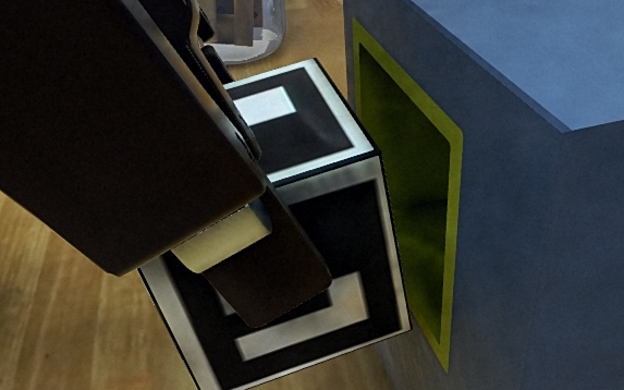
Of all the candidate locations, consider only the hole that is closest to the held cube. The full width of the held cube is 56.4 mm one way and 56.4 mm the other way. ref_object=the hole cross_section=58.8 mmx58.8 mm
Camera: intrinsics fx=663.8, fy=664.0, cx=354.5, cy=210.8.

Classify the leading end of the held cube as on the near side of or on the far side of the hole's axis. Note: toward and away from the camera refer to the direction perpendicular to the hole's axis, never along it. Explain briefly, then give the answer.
Leading end at (364, 189), hole at (397, 188)
Gap along the axis ≈ 6.9 mm
Pushed straight in, it lands at (388, 183)
Its miss has a component of 8.7 px to the far side
Scale that way ≈ 1.09 px/mm
Offset = 8.7 / 1.09 = 8.0 mm
=> far side

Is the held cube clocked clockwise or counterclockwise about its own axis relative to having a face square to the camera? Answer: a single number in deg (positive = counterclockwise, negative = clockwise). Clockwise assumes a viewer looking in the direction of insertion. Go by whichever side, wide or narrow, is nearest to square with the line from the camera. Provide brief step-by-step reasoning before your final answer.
Across its leading end, its midline runs from (345, 96) to (379, 265)
Square to the camera, that would run from (331, 89) to (396, 288)
So it's rolled about 35° clockwise
=> -35

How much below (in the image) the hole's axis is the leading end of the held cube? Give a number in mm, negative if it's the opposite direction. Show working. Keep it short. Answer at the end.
Leading end at (364, 189), hole at (397, 188)
Gap along the axis ≈ 6.9 mm
Pushed straight in, it lands at (388, 183)
Its miss has a component of 6.8 px toward the top of the picture
Scale that way ≈ 3.76 px/mm
Offset = 6.8 / 3.76 = 1.8 mm
=> -1.8

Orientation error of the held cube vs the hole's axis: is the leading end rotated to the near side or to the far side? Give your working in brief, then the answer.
If it were straight, the held cube would be seen about 76° from end-on
It's seen about 81° from end-on
Its rear end leans 81 - 76 = 5° to the far side, so its leading end points to the near side
=> near side

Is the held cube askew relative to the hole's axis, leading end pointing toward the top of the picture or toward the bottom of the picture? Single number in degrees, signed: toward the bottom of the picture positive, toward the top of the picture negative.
-6

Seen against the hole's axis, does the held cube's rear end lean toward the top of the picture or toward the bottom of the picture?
down
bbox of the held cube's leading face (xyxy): [316, 55, 414, 331]
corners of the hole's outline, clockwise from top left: (358, 40), (450, 143), (439, 346), (365, 216)
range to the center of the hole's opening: 17.3 cm
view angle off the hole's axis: 73°
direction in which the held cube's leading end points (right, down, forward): [0.94, -0.31, 0.14]
